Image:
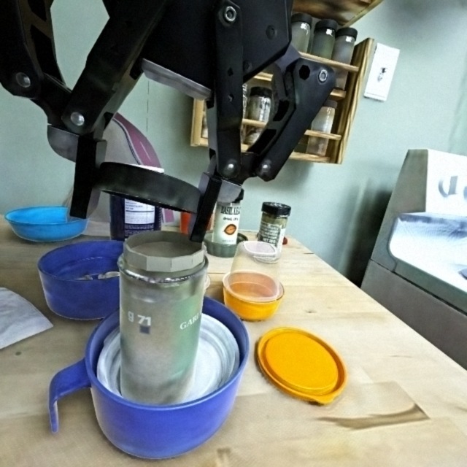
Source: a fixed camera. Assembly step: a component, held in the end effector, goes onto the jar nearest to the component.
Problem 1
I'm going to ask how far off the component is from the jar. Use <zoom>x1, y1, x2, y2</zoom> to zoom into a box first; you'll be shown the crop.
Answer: <zoom>0, 110, 220, 330</zoom>
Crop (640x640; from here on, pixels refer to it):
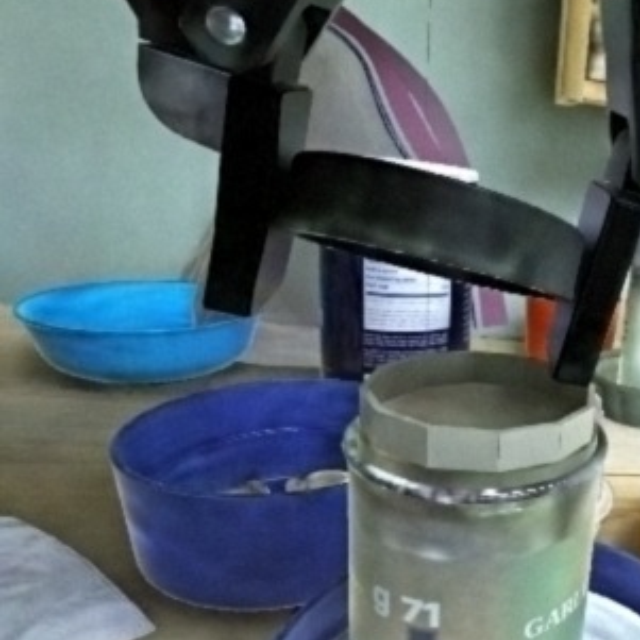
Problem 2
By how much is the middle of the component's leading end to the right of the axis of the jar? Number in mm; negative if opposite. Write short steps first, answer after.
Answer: Leading end at [433, 269], jar at [484, 385]
Gap along the axis ≈ 22.2 mm
Pushed straight on, it lands at [430, 385]
Its miss has a component of 54.5 px to the left
Scale that way ≈ 5.51 px/mm
Offset = 54.5 / 5.51 = 9.9 mm
Answer: -9.9
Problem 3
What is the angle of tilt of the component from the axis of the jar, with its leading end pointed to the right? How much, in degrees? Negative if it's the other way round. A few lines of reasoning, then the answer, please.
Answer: Leading end at [433, 269]
10 mm back along its center line: [446, 215]
If it were straight, that would be at [435, 213]
The difference has a component of 10.7 px to the right
At about 6.02 px/mm, that's 10.7 / 6.02 = 1.8 mm
Its tail end leans asin(1.8 / 10) = 10° that way, so its leading end points to the left
Answer: -10
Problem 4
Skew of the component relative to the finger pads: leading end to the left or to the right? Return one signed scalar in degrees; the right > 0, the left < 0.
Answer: 0
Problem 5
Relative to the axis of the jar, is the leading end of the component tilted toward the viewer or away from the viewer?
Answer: Toward
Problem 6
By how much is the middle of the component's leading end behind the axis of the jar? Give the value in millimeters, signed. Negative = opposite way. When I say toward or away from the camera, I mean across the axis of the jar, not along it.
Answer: -0.9
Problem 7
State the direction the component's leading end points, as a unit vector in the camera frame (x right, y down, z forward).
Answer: [-0.22, 0.97, -0.01]
